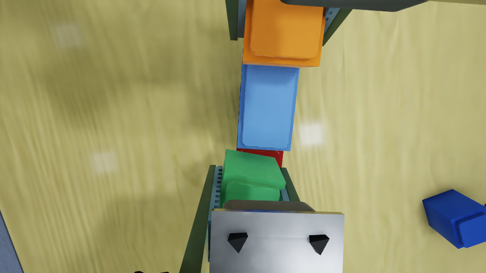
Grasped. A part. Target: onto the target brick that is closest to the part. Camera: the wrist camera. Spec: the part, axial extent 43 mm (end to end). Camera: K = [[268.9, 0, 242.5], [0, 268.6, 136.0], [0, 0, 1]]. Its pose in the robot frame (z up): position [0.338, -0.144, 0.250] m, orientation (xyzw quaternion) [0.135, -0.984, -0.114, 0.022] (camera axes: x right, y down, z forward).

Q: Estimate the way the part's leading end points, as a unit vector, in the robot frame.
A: [0.03, -0.02, -1.00]

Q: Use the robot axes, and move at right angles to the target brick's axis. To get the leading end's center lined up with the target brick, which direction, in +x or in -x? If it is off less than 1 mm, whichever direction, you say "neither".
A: -x

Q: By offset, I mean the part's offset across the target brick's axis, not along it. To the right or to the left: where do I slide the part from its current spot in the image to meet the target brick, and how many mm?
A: To the right, 9.4 mm

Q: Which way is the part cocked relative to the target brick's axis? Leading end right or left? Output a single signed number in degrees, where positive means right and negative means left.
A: -1

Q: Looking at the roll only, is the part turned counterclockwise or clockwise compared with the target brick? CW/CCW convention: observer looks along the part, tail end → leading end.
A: Clockwise

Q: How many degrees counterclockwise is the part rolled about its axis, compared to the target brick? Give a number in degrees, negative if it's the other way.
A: -7

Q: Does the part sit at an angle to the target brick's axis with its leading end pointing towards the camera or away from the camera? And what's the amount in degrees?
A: 2 deg towards

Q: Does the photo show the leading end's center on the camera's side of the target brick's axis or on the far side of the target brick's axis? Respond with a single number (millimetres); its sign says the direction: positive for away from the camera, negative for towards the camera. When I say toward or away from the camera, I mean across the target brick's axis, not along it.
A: +0.2

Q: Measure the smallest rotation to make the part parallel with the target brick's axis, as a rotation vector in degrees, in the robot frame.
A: [1, 2, 0]

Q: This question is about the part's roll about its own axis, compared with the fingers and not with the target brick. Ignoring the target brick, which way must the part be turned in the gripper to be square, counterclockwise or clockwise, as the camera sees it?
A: It must be turned counterclockwise in the gripper.

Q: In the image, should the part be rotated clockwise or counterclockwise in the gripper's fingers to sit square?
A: counterclockwise
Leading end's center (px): (245, 175)
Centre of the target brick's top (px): (259, 169)
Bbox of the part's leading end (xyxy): [217, 148, 275, 201]
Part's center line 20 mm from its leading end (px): (247, 189)
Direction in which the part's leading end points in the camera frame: [-0.03, -0.26, 0.97]
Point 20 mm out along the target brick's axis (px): (261, 181)
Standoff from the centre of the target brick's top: 7.4 mm
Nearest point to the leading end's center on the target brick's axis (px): (260, 173)
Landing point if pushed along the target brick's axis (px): (245, 171)
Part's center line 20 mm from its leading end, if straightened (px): (246, 188)
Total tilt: 2 deg
